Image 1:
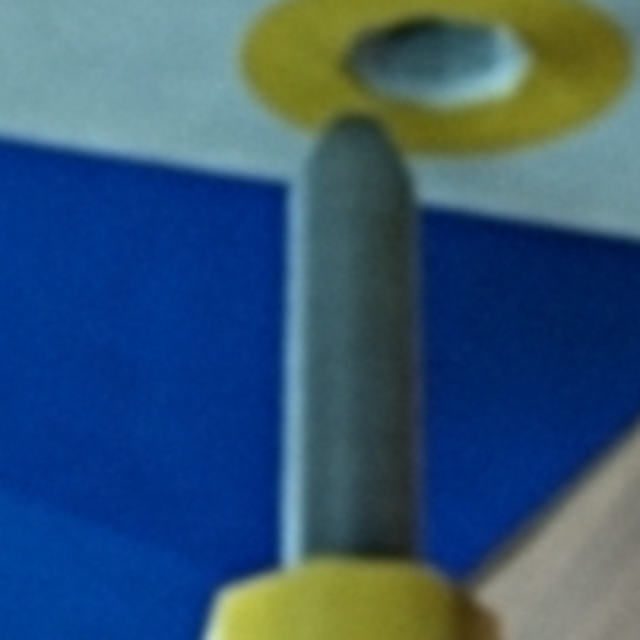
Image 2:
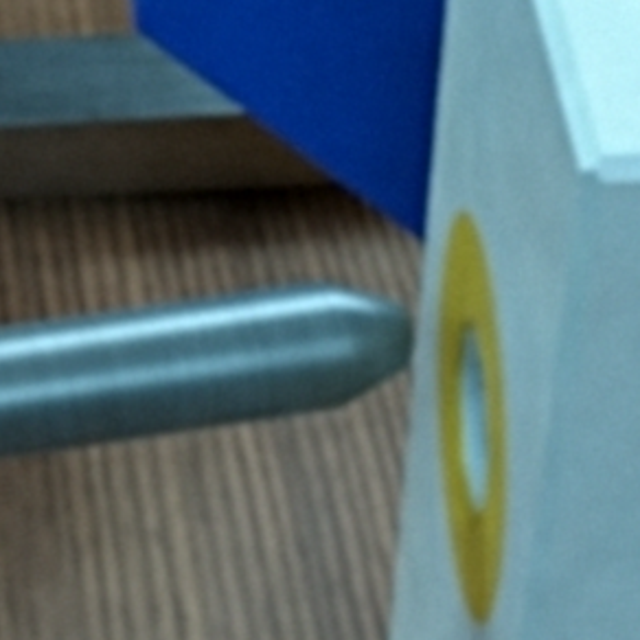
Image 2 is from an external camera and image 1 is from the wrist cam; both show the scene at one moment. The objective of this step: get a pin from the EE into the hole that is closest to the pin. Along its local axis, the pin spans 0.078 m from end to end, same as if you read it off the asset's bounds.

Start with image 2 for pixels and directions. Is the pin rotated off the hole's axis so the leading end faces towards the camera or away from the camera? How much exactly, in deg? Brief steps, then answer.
If it were straight, the pin would be seen about 82° from end-on
It's seen about 74° from end-on
Its back end leans 82 - 74 = 8° towards the camera, so its leading end points away from the camera
=> 8 degrees away

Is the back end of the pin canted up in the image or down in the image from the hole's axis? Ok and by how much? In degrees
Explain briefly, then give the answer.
Leading end at [407, 334]
20 mm back along its center line: [92, 380]
If it were straight, that would be at [85, 351]
The difference has a component of 29.9 px down in the image
At about 16.26 px/mm, that's 29.9 / 16.26 = 1.8 mm
Its back end leans asin(1.8 / 20) = 5° that way, so its leading end points up in the image
=> 5 degrees down
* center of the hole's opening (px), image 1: [435, 66]
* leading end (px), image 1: [355, 128]
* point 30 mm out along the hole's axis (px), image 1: [429, 498]
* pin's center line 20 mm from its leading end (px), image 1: [354, 388]
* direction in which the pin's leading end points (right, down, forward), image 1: [0.01, -0.75, 0.66]
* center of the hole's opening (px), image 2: [470, 418]
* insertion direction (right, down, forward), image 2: [1.00, -0.05, 0.01]
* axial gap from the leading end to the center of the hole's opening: 3.8 mm
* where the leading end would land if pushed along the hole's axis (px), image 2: [468, 331]
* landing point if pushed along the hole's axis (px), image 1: [357, 77]

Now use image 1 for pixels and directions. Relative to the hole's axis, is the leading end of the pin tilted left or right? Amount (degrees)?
1 degree left

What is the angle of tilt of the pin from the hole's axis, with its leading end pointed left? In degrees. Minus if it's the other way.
1

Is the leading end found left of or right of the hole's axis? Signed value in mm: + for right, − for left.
-5.2

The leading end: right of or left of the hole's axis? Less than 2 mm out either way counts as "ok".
left
